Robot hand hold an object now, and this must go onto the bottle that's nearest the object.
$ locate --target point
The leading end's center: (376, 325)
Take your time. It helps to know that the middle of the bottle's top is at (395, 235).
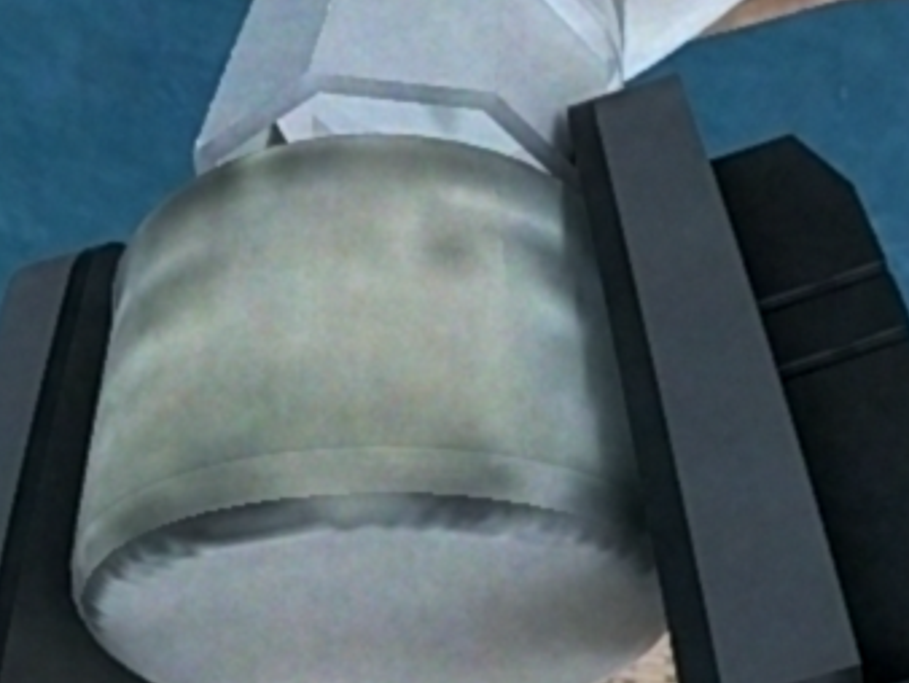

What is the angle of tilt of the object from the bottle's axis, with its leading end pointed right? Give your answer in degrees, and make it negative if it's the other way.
-8
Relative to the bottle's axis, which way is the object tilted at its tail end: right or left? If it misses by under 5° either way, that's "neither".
Right
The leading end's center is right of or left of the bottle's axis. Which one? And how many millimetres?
Left, 0.1 mm
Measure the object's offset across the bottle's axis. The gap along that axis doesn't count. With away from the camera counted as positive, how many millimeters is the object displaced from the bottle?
4.4 mm
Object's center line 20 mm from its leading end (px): (381, 624)
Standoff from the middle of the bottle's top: 3.7 mm
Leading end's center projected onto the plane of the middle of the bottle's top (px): (384, 280)
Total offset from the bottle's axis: 4.4 mm
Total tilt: 8°
